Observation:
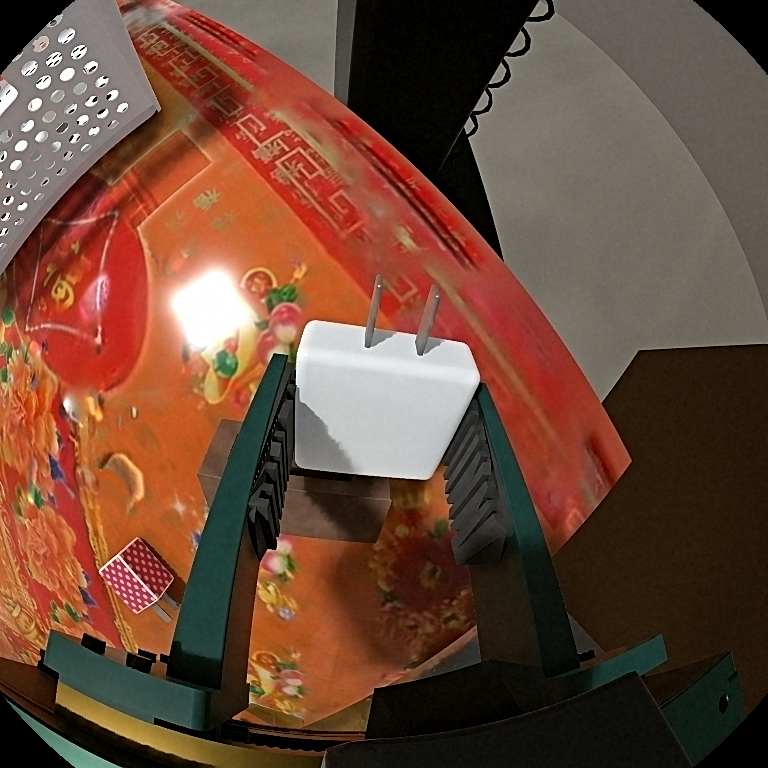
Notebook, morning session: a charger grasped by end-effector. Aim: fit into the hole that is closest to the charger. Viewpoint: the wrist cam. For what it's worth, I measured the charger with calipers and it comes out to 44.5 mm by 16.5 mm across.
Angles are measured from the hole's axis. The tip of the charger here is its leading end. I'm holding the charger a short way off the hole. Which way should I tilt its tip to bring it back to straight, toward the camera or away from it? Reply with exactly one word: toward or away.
toward
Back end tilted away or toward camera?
toward
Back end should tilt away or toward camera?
away
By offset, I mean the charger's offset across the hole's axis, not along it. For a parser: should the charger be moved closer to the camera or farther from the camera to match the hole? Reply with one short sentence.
It should be moved farther from the camera.
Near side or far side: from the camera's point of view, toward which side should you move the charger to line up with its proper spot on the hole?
Far side
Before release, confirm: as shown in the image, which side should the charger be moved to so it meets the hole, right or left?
Left
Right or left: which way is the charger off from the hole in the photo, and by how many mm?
Right, 24.3 mm
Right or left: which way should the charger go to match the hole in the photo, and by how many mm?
Left, 24.3 mm
